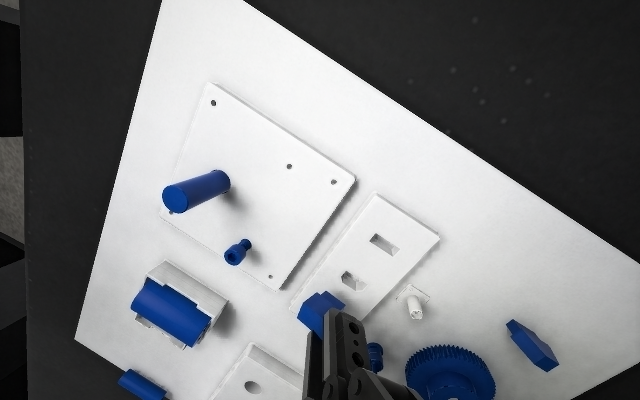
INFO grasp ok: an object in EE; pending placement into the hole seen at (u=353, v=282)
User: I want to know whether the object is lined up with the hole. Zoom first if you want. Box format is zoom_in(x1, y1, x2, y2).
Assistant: zoom_in(270, 240, 400, 370)
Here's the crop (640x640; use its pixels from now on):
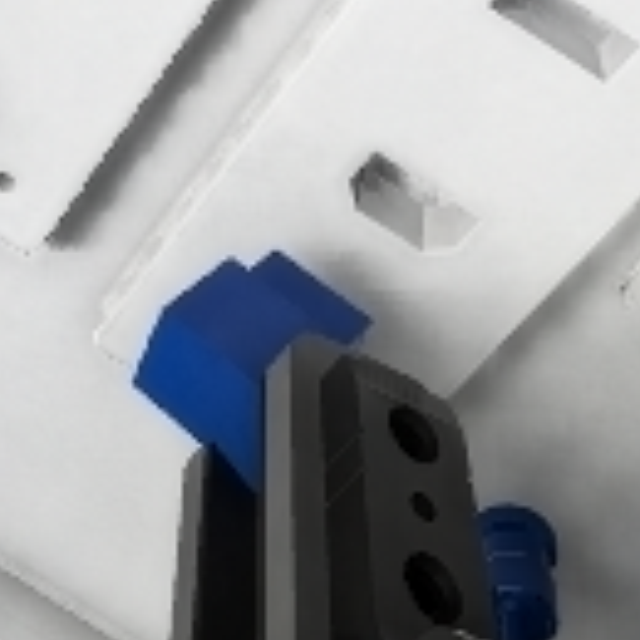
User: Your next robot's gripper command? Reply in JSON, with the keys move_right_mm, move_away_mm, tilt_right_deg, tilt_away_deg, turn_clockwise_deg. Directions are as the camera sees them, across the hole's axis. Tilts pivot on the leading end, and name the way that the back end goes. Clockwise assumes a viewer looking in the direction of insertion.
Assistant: {"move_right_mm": 11.5, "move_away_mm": -8.4, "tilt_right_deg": 21, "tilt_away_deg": 11, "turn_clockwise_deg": 0}
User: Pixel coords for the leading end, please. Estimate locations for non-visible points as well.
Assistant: (313,305)
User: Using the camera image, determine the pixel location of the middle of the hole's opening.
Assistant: (408,209)
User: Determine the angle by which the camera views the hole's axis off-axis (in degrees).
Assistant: 37
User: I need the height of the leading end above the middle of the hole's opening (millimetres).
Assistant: 13
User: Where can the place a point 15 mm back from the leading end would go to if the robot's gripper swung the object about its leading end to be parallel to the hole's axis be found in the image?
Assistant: (297,389)
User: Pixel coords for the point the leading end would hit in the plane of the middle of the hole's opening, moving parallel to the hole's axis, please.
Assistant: (324,242)
